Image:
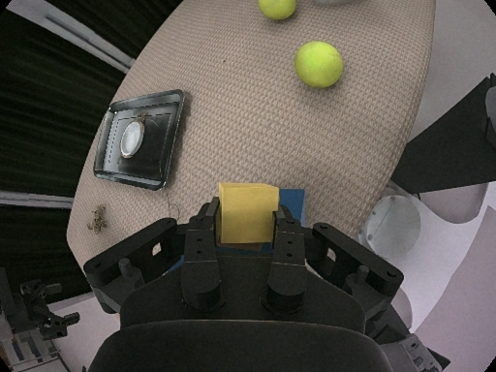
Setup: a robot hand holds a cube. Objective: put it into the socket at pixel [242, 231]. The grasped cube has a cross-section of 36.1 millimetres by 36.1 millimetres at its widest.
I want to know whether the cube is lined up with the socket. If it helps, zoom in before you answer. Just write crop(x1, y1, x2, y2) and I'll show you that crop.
crop(170, 150, 340, 320)
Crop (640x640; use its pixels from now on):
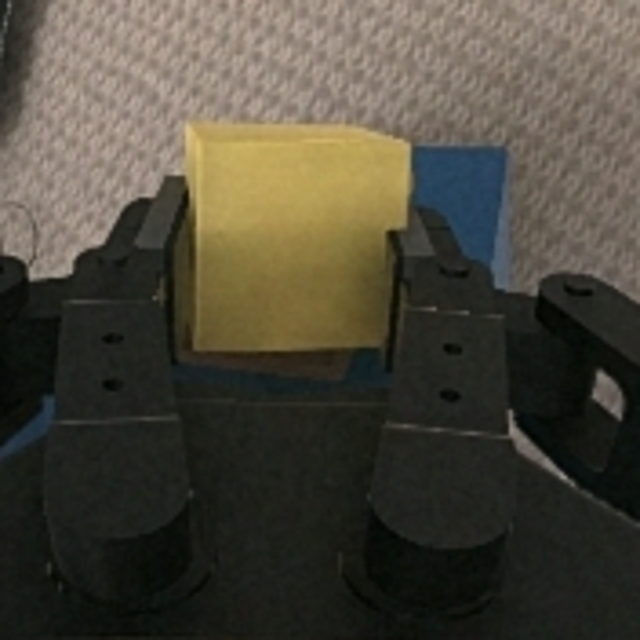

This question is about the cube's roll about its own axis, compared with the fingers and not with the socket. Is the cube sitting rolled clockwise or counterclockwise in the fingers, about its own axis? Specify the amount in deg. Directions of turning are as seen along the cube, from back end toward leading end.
10 degrees counterclockwise

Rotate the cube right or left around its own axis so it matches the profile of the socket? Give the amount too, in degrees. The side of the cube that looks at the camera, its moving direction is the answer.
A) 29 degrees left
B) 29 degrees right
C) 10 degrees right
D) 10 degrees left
A

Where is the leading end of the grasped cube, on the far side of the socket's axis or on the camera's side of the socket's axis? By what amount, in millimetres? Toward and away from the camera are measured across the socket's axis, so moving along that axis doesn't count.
22 mm to the camera's side

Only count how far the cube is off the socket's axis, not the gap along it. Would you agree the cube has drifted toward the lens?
Yes

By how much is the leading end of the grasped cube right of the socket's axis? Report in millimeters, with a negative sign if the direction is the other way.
1

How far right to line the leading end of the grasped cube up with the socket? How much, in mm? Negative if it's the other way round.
-1

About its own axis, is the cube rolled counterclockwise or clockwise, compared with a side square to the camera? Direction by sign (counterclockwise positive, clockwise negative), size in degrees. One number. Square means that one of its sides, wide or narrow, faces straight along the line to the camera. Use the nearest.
11

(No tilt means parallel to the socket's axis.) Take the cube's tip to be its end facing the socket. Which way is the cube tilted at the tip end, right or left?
Left

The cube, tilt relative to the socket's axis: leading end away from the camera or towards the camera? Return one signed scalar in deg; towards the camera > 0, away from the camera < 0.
18

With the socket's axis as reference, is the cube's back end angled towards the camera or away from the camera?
away

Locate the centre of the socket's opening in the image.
(272, 306)

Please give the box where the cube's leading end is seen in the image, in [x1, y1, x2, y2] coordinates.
[182, 290, 400, 354]

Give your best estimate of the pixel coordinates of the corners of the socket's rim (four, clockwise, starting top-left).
(227, 256), (370, 265), (329, 367), (164, 348)

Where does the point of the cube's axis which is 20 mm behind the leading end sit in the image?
(285, 217)

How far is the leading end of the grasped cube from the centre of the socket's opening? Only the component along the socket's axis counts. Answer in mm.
12 mm

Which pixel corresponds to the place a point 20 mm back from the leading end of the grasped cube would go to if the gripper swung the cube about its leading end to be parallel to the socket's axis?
(266, 229)

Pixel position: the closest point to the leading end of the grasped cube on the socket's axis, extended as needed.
(264, 261)

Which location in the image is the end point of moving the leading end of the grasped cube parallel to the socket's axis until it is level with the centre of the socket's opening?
(289, 366)
